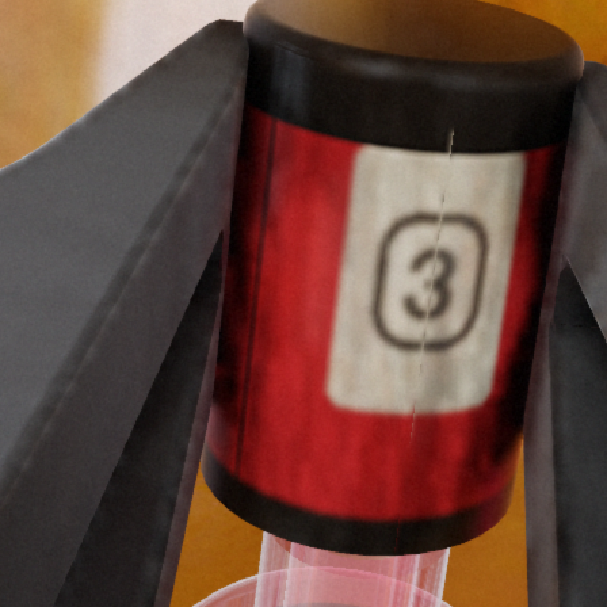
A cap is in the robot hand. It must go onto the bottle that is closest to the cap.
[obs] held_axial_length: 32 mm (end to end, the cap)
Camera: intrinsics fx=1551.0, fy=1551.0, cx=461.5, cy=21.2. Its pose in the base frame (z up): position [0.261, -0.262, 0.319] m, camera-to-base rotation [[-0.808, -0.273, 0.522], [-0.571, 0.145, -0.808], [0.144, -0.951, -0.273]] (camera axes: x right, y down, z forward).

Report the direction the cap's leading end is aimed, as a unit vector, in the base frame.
[-0.05, 0.05, -1.00]
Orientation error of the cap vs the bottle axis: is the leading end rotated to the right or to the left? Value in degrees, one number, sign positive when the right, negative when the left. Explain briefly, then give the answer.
Leading end at x=358, y=467
30 mm back along its center line: x=413, y=47
If it were straight, that would be at x=418, y=55
The difference has a component of 5.6 px to the left
At about 15.6 px/mm, that's 5.6 / 15.6 = 0.4 mm
Its top leans asin(0.4 / 30) = 1° that way, so its leading end points to the right
So: +1
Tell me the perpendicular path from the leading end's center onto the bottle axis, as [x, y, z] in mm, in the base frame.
[-0.6, -0.2, 0.0]
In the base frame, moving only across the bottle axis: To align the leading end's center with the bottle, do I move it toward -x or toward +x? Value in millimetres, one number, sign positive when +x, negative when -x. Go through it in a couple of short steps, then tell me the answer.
Move to the right ≈ 0.6 mm, along [-0.83, -0.56, 0.00]
Move further from the camera ≈ -0.2 mm, along [0.56, -0.83, 0.00]
x: 0.6 × -0.83 + -0.2 × 0.56 = -0.6 mm
So: -0.6
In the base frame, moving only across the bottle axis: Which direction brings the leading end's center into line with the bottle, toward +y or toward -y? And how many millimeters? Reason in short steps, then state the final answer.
Move to the right ≈ 0.6 mm, along [-0.83, -0.56, 0.00]
Move further from the camera ≈ -0.2 mm, along [0.56, -0.83, 0.00]
y: 0.6 × -0.56 + -0.2 × -0.83 = -0.2 mm
So: 0.2 mm -y
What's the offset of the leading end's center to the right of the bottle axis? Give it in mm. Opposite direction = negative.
-0.6
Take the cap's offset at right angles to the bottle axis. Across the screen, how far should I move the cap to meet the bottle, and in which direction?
0.6 mm to the right
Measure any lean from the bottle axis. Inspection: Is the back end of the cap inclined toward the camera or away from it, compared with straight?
The back end is inclined 4° away from the camera.
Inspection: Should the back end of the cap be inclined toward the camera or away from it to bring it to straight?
The back end should be inclined 4° toward the camera.
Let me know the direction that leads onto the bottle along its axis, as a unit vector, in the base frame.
[0.00, 0.00, -1.00]
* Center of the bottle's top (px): x=359, y=519
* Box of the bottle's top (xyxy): [266, 467, 453, 578]
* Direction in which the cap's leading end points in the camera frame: [-0.13, 0.97, 0.21]
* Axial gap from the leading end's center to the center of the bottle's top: 3.9 mm
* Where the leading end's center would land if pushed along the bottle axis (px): x=351, y=517
